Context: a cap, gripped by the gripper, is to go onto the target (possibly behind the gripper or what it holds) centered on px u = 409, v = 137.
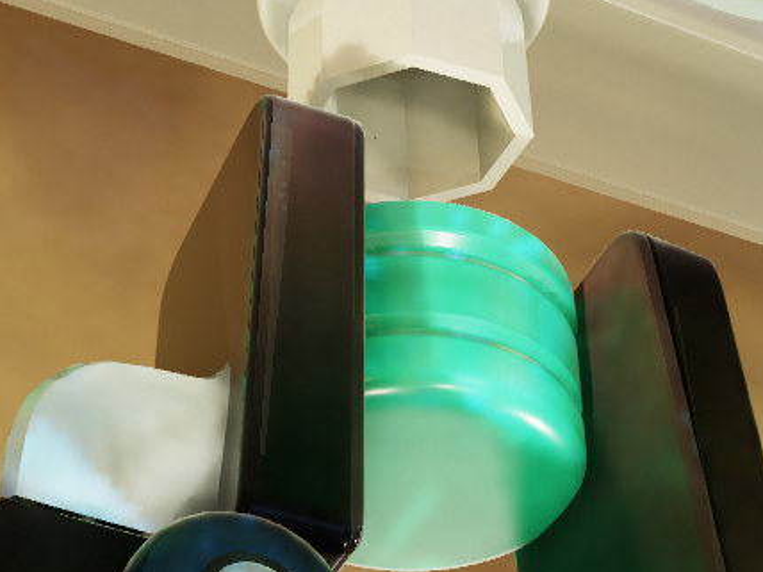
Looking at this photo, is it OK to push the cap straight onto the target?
No. Tilt the cap's rear end 3° right and 6° farther from the camera, pivoting on its leading end. Then slide it straight on.

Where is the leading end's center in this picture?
(409, 303)

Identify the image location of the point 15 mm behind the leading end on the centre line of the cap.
(406, 466)

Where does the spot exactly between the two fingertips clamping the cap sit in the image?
(442, 262)

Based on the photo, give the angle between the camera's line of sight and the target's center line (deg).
51°

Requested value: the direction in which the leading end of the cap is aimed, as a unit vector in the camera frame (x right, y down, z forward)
[0.03, -0.76, 0.65]

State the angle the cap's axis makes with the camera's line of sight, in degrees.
51°

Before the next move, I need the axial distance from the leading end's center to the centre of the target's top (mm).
16.4 mm

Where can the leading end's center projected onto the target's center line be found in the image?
(417, 302)

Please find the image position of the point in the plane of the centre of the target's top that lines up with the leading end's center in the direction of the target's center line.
(402, 139)
